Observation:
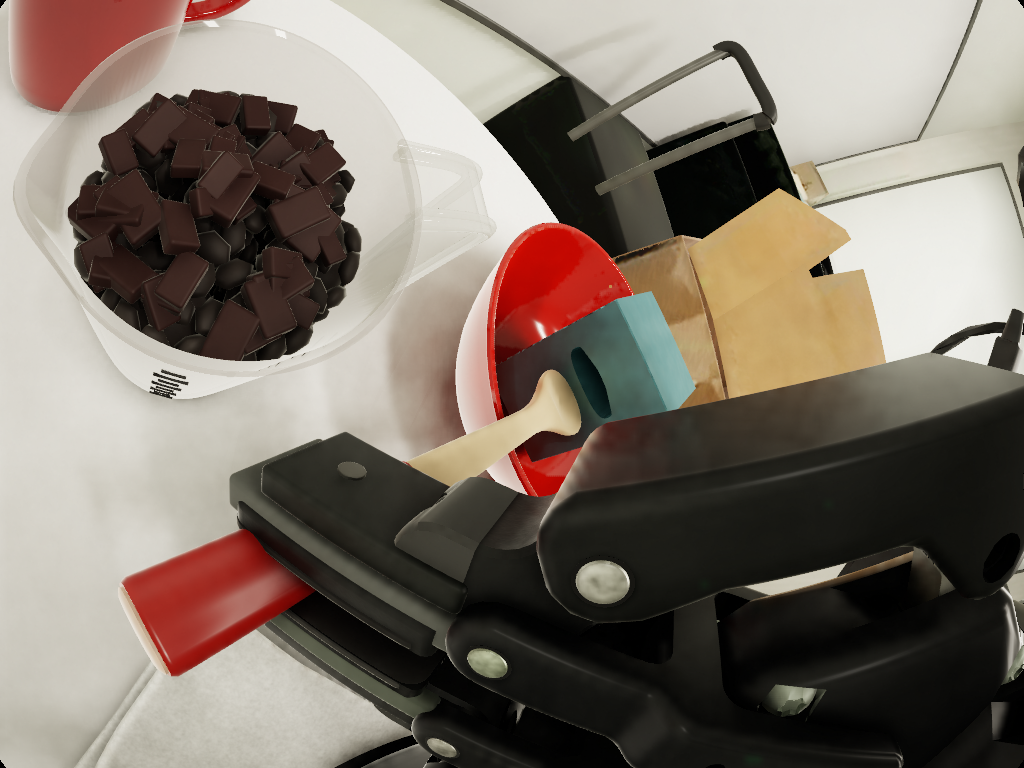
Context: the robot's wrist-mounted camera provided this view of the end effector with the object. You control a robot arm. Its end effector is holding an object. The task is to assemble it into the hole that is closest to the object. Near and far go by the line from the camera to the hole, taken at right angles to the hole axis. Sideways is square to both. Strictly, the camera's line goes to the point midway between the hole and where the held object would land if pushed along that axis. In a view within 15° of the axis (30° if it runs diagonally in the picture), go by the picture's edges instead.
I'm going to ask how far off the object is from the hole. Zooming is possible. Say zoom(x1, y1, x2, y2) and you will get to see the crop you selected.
zoom(370, 270, 690, 590)
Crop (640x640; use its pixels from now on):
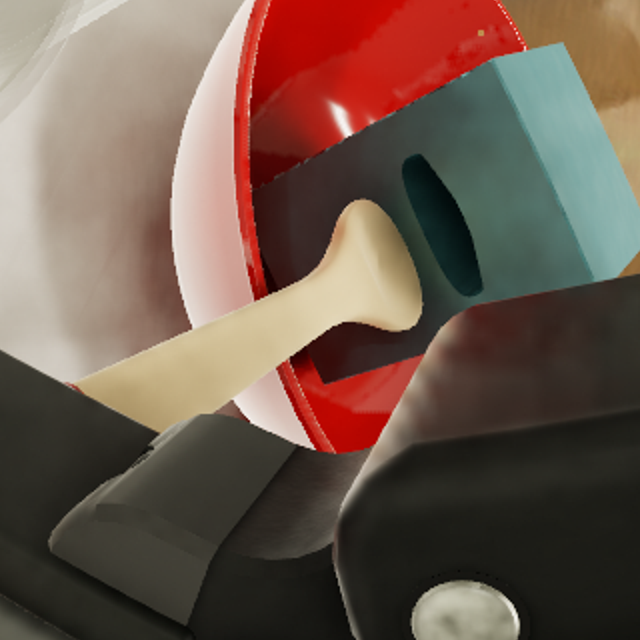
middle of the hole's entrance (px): [443, 225]
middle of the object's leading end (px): [403, 252]
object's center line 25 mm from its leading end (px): [367, 273]
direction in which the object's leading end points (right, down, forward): [0.42, -0.15, 0.90]
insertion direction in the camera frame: [0.59, -0.26, 0.76]
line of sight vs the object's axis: 20°
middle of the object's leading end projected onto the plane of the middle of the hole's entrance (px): [403, 251]
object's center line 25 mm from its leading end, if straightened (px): [344, 286]

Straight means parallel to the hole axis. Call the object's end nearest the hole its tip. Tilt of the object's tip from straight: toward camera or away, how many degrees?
Away, 14°

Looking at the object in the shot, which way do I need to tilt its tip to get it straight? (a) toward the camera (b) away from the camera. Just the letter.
a

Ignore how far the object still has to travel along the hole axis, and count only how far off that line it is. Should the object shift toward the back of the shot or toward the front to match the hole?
Toward the front

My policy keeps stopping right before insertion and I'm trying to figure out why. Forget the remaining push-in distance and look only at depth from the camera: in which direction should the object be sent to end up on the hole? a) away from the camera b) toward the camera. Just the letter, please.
b
